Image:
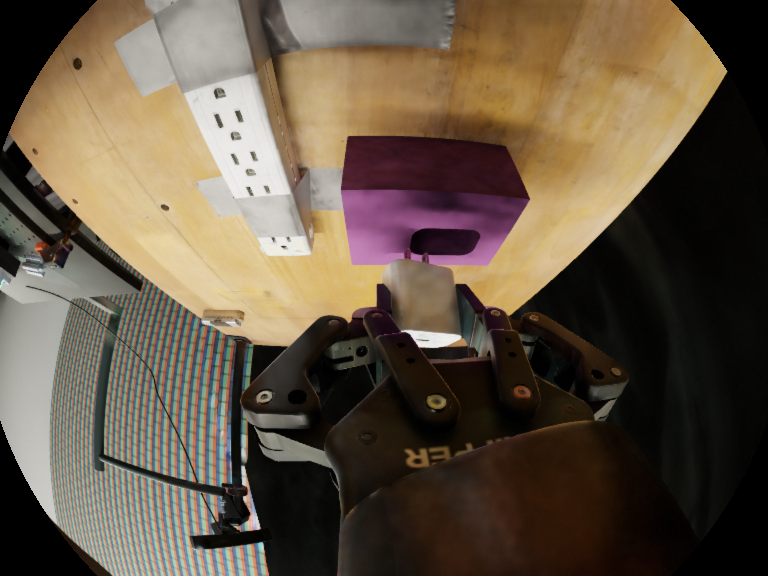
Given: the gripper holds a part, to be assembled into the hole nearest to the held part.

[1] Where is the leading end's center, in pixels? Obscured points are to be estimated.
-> (416, 251)
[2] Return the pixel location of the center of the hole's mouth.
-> (444, 242)
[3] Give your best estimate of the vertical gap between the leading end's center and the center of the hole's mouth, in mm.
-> 8.2
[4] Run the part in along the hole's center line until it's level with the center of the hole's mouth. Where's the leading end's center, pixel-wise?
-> (415, 241)
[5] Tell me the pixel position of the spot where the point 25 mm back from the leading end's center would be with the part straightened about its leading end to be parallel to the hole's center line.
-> (418, 287)
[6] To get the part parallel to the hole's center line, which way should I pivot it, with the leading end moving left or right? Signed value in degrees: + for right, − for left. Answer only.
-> 0.1
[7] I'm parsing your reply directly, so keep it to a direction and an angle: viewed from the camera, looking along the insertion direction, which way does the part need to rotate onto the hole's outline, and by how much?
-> counterclockwise 20.2°
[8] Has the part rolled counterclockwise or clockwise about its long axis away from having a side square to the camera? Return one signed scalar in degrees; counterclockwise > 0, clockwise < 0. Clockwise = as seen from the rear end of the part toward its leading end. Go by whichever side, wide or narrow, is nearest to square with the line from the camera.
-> -29.8
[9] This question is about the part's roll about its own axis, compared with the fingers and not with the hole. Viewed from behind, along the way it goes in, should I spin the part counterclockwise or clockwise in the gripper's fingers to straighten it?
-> counterclockwise
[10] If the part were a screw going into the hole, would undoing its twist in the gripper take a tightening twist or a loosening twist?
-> It would take a loosening twist of 19.4 degrees.
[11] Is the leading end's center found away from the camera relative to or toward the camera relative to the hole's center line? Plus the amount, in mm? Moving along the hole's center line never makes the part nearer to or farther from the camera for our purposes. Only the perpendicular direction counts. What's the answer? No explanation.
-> 6.0 mm toward
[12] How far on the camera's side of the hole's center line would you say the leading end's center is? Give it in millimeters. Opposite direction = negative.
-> 6.0
